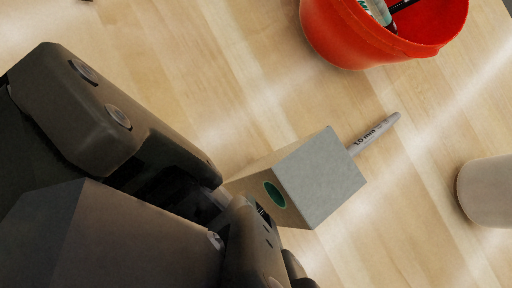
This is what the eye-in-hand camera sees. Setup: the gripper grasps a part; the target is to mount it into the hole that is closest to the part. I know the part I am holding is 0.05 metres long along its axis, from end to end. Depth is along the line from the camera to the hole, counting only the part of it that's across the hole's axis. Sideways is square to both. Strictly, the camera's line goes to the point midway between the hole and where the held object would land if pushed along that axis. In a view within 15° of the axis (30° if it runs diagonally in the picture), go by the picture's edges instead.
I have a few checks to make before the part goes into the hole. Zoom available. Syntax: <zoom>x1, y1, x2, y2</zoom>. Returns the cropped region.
<zoom>200, 150, 300, 250</zoom>
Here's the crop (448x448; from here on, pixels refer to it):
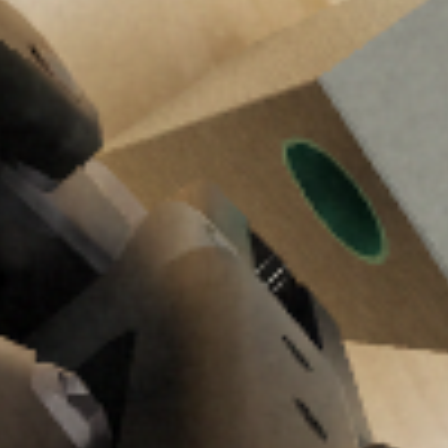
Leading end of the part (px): (260, 257)
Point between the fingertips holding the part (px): (192, 318)
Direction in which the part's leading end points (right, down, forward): [0.70, -0.61, 0.38]
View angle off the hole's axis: 70°

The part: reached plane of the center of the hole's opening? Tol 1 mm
No
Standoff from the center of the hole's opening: 11 mm

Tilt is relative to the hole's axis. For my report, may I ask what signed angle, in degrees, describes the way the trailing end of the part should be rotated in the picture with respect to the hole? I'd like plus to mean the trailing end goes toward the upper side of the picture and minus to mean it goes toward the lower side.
+7°

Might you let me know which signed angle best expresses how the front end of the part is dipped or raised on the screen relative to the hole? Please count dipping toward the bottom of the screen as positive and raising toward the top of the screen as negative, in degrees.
-7°
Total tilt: 7°
